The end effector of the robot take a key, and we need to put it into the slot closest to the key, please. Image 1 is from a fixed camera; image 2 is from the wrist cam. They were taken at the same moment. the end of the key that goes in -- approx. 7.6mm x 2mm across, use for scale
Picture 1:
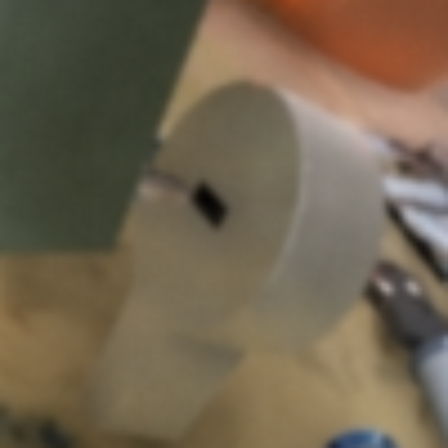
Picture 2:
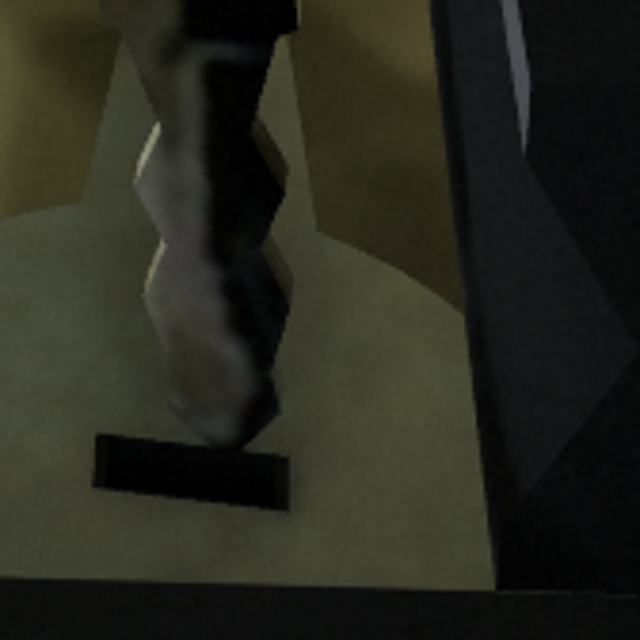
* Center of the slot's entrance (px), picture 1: (208, 204)
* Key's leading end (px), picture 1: (189, 194)
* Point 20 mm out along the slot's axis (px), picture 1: (105, 168)
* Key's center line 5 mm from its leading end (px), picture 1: (168, 188)
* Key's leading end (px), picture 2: (228, 434)
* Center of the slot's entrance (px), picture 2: (191, 472)
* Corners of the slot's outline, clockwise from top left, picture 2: (108, 437), (275, 458), (275, 506), (105, 486)
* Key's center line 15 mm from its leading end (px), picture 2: (215, 233)
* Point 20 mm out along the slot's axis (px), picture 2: (246, 200)
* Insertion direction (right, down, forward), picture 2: [-0.12, 0.79, 0.60]
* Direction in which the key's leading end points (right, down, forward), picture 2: [0.07, 0.78, 0.62]
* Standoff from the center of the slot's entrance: 3.1 mm
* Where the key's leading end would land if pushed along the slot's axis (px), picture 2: (219, 474)
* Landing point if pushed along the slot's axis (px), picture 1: (204, 200)
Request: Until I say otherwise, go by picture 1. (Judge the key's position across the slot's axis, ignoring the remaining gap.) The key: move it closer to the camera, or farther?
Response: Closer
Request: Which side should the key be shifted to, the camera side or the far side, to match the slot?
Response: The camera side, 1.5 mm.
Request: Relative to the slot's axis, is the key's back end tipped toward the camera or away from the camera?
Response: Toward
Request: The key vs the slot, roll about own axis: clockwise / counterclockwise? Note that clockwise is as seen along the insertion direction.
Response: Clockwise
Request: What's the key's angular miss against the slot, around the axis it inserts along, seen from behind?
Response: 4.8 degrees clockwise
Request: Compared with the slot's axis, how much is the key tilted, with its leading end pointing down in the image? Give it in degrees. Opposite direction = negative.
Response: -1.7
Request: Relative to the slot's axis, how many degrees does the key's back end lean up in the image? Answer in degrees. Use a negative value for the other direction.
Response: -1.7
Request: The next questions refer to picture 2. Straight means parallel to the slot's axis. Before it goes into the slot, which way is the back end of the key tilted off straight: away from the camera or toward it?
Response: The back end is tilted 3.3° toward the camera.
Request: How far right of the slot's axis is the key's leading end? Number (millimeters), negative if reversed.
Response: 1.5
